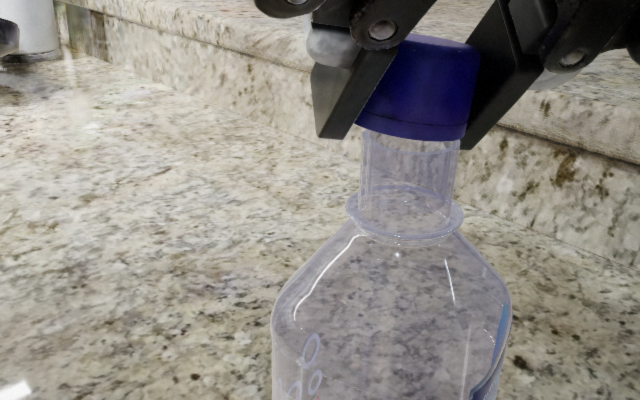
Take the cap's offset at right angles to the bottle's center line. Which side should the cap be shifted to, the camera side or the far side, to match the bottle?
The camera side, 1.7 mm.

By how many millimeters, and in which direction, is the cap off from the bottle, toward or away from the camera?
1.7 mm away from the camera

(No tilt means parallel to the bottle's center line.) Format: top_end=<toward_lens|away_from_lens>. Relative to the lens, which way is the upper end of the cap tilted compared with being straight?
top_end=away_from_lens

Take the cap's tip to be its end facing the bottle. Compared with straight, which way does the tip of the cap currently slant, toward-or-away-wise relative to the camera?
Toward the camera

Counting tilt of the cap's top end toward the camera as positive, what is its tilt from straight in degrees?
-5°

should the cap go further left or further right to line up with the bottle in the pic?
further right

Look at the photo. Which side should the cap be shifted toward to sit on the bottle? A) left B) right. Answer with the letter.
B

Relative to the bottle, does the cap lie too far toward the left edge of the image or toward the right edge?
It lies too far toward the left edge.

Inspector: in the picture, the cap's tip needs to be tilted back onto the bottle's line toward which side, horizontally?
Right
